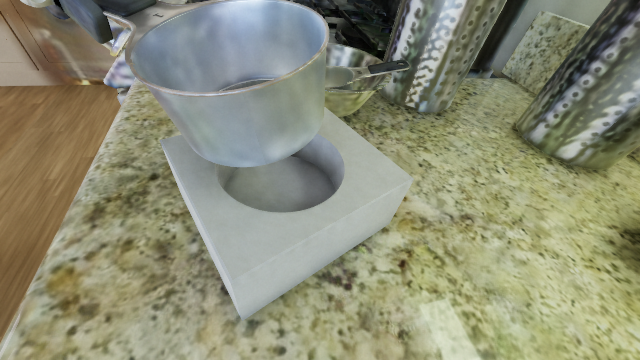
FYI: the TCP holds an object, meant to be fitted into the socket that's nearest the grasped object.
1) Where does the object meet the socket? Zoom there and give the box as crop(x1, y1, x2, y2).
crop(90, 0, 430, 340)
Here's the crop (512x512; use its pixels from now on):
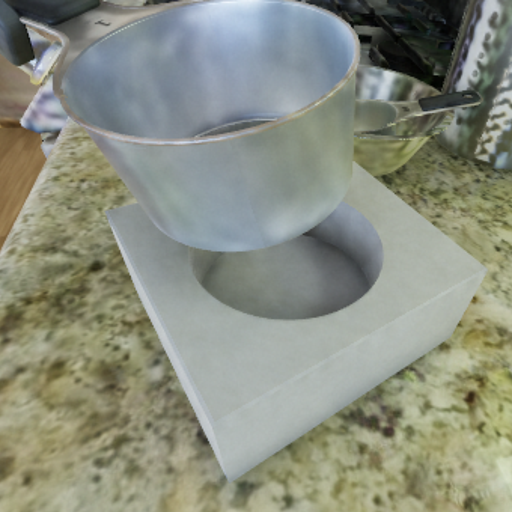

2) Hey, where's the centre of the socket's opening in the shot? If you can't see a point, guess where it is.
(289, 242)

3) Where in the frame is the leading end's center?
(251, 176)

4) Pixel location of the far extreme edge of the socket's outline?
(286, 187)

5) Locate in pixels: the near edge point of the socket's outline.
(294, 320)

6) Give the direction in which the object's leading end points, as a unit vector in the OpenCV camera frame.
[0.04, 0.59, 0.80]

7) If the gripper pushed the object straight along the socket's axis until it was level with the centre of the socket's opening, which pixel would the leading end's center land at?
(254, 231)

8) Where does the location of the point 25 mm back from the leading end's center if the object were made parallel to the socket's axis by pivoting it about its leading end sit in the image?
(247, 113)

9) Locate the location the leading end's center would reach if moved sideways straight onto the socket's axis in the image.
(291, 188)

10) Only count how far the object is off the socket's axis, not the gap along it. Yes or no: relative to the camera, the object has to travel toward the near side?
Yes

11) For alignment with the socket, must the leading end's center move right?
yes

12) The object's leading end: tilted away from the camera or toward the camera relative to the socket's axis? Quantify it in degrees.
6° away

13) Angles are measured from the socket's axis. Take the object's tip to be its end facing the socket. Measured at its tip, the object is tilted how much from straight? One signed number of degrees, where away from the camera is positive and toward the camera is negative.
+6°

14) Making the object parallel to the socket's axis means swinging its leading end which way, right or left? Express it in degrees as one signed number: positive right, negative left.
-10

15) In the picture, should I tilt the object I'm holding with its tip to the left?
Yes
